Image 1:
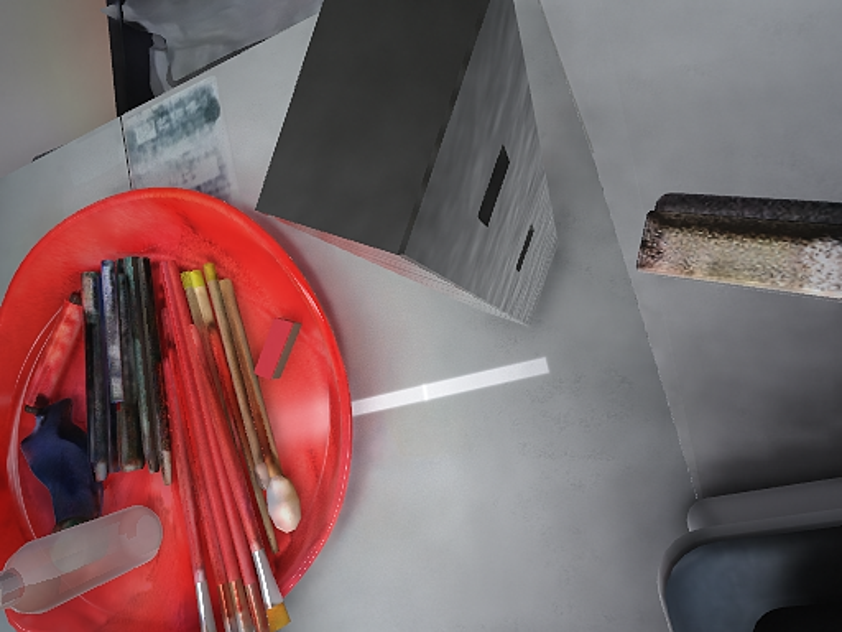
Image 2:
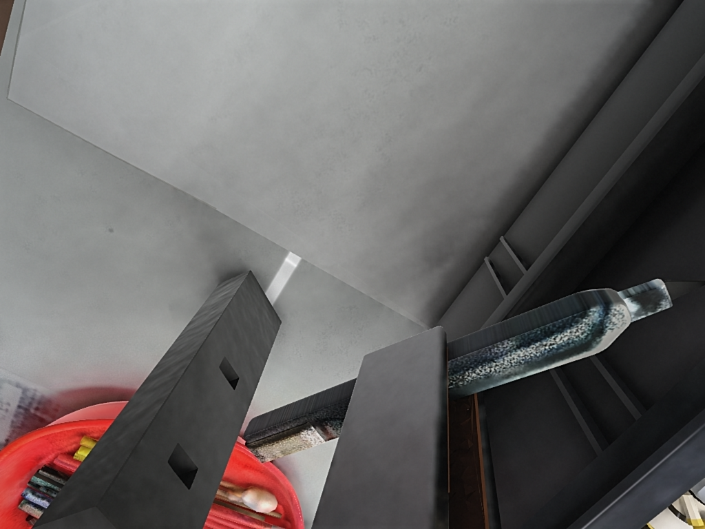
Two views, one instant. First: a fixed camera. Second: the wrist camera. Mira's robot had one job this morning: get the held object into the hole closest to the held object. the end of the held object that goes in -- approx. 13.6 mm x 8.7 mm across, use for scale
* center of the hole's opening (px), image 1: [494, 188]
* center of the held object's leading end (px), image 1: [643, 236]
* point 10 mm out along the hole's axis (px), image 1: [544, 200]
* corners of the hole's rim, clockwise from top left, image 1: [502, 142], [509, 162], [486, 229], [477, 216]
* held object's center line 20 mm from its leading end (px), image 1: [780, 249]
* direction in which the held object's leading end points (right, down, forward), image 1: [-0.87, -0.19, 0.46]
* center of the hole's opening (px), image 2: [183, 466]
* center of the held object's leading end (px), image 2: [253, 442]
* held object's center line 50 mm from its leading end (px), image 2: [372, 400]
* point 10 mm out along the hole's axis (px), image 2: [206, 458]
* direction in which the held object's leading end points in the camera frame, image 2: [-0.83, 0.42, 0.37]
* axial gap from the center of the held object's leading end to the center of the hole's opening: 28.6 mm
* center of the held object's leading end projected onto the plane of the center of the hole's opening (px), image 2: [187, 466]
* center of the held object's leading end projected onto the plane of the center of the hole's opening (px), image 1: [492, 198]

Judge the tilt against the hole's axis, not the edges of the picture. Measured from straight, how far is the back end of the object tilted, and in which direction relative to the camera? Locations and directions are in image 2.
11°, toward the camera

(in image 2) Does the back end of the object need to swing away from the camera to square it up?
Yes

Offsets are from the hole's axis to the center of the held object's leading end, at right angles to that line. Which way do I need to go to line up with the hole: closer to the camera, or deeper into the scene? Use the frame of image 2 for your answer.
Closer to the camera.

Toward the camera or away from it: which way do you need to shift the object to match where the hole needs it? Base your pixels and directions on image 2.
Toward

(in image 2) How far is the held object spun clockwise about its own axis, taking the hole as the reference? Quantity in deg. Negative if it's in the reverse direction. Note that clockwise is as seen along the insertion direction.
-2

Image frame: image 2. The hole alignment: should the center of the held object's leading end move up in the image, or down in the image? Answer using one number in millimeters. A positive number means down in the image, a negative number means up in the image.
-0.5

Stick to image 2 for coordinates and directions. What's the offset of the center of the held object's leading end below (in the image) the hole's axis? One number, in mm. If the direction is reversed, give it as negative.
+0.5

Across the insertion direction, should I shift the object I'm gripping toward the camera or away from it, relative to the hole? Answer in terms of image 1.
I should shift it toward the camera.

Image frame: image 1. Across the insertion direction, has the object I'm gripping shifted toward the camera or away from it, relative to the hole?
It has shifted away from the camera.
